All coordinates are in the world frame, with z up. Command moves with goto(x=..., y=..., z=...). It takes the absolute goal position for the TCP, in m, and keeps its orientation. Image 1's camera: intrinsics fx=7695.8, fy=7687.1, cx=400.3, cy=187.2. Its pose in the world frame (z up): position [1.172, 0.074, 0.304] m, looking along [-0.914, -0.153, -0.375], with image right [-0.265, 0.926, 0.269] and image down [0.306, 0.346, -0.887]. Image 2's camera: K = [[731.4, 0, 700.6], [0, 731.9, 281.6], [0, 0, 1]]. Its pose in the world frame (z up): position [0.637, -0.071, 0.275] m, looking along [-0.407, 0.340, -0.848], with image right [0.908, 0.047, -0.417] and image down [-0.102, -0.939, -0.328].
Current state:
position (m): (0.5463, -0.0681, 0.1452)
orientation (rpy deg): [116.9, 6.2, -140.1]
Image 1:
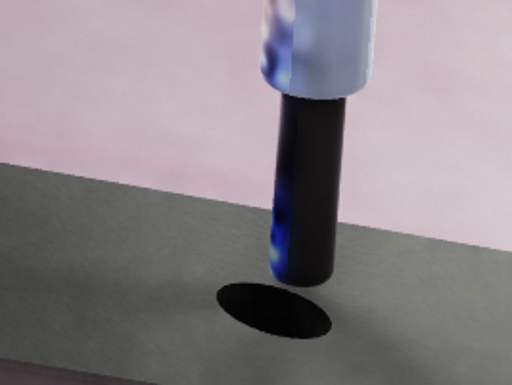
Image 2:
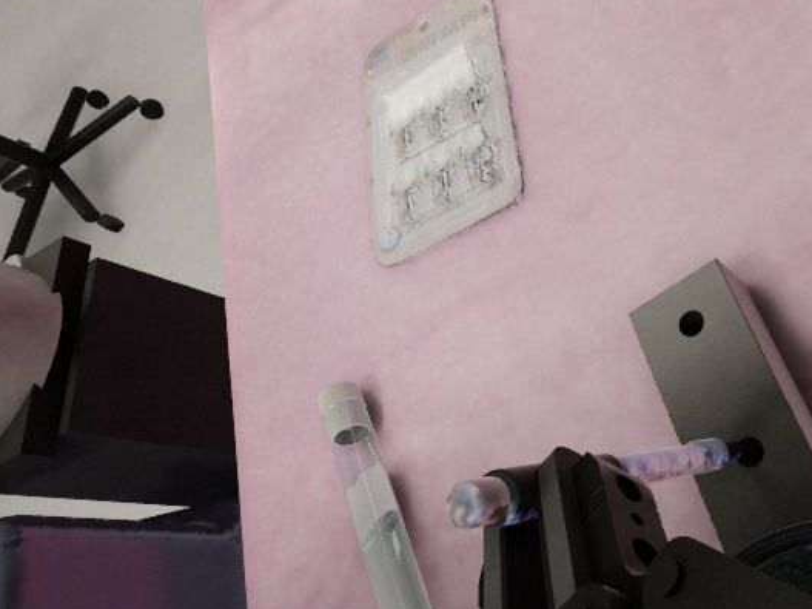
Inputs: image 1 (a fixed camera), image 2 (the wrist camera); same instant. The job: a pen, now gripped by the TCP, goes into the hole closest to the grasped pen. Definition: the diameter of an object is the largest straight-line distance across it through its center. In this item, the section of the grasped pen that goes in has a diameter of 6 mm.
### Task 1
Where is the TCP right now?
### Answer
(0.5463, -0.0681, 0.1452)
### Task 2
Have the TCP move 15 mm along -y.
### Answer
goto(x=0.5463, y=-0.0831, z=0.1452)
